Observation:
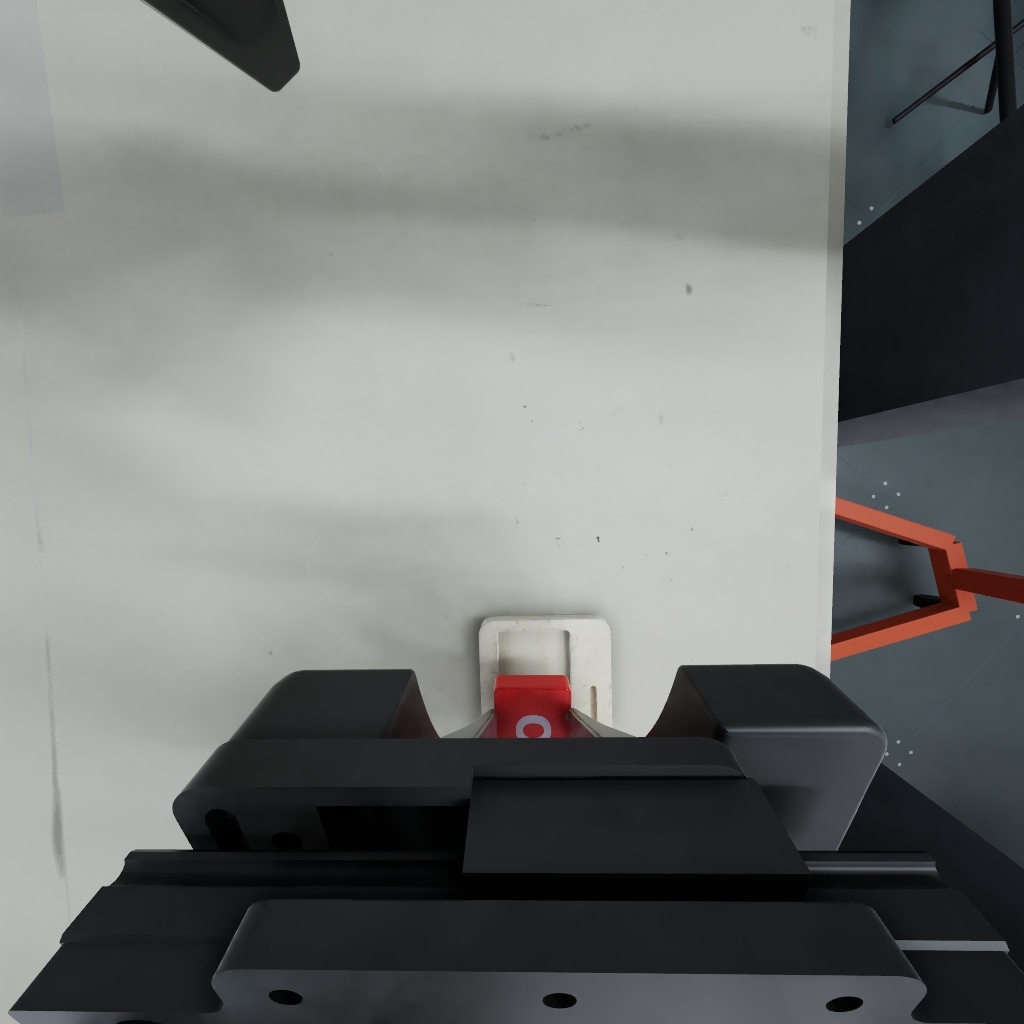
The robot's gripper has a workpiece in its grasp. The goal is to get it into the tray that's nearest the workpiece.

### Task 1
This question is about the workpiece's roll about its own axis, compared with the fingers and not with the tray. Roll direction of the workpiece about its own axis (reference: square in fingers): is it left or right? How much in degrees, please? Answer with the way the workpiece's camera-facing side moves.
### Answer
right, 0.6°
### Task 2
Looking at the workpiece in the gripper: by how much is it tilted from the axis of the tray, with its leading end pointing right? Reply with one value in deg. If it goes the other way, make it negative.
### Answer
-0.4
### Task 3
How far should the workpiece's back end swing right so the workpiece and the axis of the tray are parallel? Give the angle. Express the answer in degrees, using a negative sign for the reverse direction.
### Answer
-0.4
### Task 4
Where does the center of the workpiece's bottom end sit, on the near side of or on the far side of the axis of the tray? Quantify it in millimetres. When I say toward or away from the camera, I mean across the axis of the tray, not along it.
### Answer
near side, 4.8 mm
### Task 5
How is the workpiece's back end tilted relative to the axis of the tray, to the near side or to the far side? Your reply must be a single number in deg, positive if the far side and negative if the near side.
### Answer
4.4
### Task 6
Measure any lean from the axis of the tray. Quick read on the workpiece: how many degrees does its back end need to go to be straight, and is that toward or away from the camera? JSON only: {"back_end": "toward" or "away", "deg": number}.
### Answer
{"back_end": "toward", "deg": 4.4}
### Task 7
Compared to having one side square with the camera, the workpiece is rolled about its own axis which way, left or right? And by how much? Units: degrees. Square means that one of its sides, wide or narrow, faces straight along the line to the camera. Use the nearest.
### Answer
right, 2.4°
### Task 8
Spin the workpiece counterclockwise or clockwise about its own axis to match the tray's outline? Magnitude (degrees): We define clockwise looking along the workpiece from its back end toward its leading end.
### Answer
counterclockwise, 1.2°
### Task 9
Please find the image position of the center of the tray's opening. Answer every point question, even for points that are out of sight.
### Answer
[535, 703]
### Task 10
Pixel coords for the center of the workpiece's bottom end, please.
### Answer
[532, 708]
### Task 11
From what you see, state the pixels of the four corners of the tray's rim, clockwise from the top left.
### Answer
[496, 631], [570, 629], [574, 774], [501, 774]
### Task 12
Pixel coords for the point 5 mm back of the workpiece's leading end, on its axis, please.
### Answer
[532, 716]
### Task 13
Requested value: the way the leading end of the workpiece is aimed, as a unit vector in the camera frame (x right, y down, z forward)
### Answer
[0.02, -0.12, 0.99]
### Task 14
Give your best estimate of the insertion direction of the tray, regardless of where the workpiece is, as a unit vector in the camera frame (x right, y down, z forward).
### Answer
[0.03, -0.04, 1.00]
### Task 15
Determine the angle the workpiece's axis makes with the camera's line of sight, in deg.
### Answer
36.3°
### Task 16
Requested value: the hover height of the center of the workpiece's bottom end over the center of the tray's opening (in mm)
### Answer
12.1 mm
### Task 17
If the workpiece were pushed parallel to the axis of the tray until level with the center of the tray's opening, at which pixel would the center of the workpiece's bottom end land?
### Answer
[531, 693]
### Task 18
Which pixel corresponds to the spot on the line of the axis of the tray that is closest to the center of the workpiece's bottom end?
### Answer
[536, 719]
